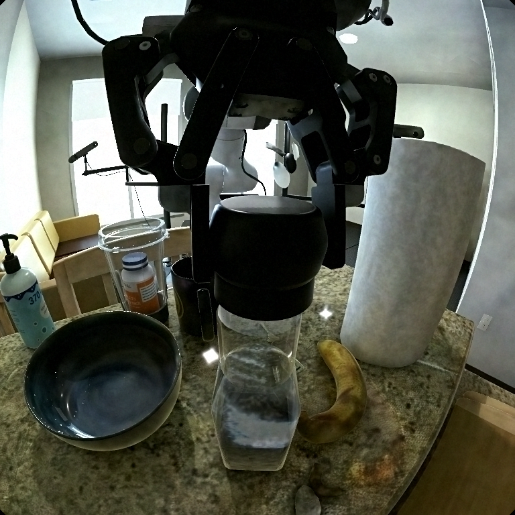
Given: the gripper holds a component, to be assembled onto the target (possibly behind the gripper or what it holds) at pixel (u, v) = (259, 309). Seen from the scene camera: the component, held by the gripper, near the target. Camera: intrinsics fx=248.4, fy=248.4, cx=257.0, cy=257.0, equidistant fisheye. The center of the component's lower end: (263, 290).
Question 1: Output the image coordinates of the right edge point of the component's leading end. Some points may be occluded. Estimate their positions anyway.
(312, 292)
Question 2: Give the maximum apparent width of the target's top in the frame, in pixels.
82
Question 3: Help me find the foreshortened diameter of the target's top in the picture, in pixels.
48
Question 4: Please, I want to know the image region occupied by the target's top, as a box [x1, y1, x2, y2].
[217, 288, 300, 336]
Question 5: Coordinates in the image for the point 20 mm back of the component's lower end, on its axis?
(266, 252)
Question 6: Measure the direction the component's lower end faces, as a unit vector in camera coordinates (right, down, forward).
[-0.04, 0.91, 0.40]
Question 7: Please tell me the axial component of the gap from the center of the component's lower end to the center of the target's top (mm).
12.5
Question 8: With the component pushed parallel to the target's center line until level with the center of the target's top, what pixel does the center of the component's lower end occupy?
(262, 311)
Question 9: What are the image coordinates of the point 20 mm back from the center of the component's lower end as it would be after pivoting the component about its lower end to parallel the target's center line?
(265, 252)
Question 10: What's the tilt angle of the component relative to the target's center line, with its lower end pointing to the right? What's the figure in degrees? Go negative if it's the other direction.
-0.8
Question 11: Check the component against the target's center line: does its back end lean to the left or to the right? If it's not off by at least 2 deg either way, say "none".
none
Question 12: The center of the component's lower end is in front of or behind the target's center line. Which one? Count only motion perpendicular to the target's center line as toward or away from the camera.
In front
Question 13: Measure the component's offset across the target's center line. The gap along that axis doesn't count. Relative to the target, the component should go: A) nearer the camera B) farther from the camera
B
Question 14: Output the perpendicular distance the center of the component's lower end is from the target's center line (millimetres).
3.0
